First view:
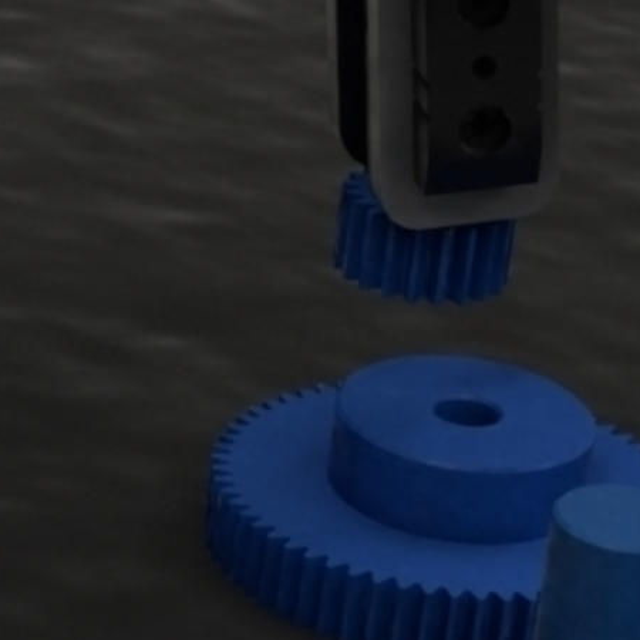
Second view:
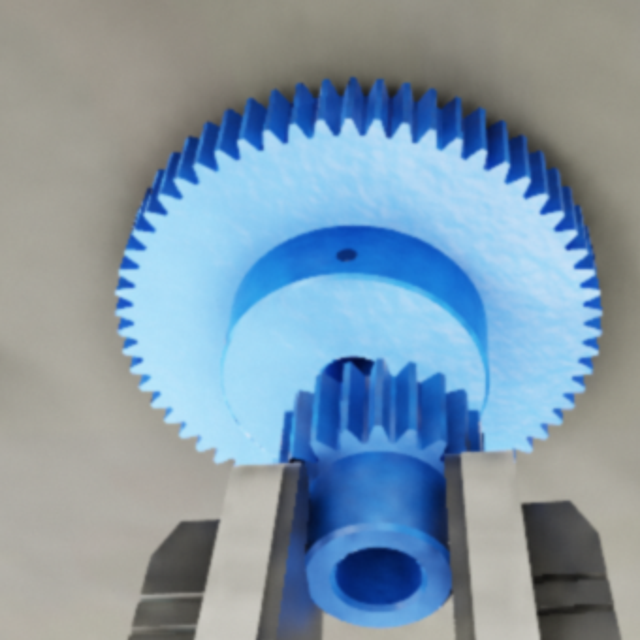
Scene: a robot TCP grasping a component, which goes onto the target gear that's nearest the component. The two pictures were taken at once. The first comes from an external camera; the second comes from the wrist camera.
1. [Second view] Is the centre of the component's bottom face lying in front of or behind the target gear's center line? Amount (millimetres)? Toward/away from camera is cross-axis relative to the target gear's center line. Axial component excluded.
7.6 mm in front
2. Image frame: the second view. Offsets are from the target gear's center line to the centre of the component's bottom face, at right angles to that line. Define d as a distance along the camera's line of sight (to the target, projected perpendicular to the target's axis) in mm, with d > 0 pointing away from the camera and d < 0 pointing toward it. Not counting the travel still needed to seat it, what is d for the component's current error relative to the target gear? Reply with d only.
-7.6
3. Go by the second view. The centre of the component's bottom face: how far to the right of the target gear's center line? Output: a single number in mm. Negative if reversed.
3.6
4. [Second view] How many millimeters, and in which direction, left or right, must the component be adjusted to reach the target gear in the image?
3.6 mm, left
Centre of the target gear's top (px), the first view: x=466, y=410
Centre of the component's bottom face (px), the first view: x=419, y=270
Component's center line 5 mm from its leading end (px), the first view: x=425, y=233
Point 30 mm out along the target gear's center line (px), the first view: x=498, y=189
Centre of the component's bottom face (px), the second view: x=382, y=436
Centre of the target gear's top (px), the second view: x=354, y=385
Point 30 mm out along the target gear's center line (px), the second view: x=340, y=574
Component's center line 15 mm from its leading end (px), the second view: x=379, y=540
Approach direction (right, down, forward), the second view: [0.02, -0.62, 0.78]
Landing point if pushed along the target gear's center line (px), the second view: x=387, y=338
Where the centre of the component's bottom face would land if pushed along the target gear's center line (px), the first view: x=403, y=394
